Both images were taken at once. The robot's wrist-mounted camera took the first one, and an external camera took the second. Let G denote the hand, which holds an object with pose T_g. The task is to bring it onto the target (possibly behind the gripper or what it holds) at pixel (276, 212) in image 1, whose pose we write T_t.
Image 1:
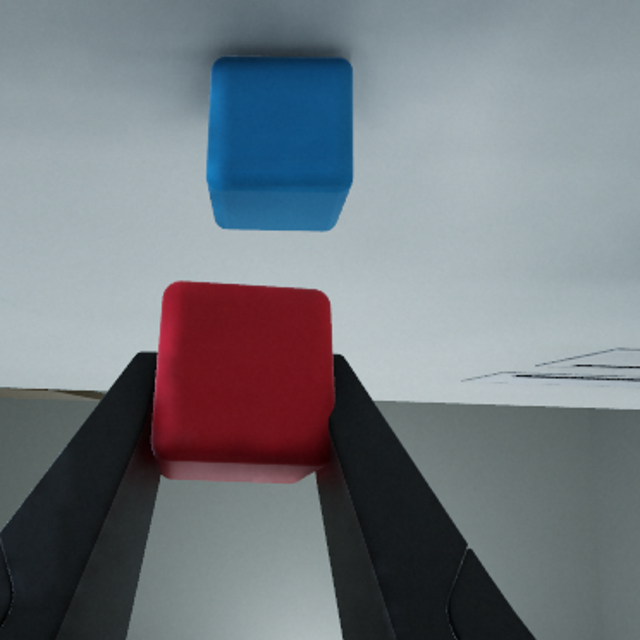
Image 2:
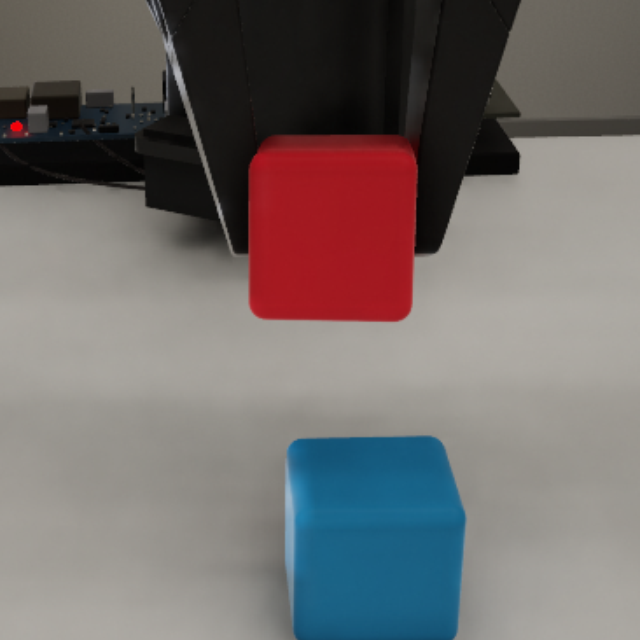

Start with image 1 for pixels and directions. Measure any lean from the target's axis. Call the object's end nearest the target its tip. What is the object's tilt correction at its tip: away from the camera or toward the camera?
The tip needs 12° toward the camera.
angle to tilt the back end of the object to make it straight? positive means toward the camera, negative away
-12°
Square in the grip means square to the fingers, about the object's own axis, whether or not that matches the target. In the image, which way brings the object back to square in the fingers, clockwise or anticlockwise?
anticlockwise
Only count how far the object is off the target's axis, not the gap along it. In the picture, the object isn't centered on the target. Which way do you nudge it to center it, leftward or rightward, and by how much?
Rightward, 6.0 mm
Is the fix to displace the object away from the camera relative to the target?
Yes
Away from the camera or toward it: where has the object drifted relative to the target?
Toward it
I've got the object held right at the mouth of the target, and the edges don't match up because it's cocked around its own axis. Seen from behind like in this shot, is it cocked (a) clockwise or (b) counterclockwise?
a
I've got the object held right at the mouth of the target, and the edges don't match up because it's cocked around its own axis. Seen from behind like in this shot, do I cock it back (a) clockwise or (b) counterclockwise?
b
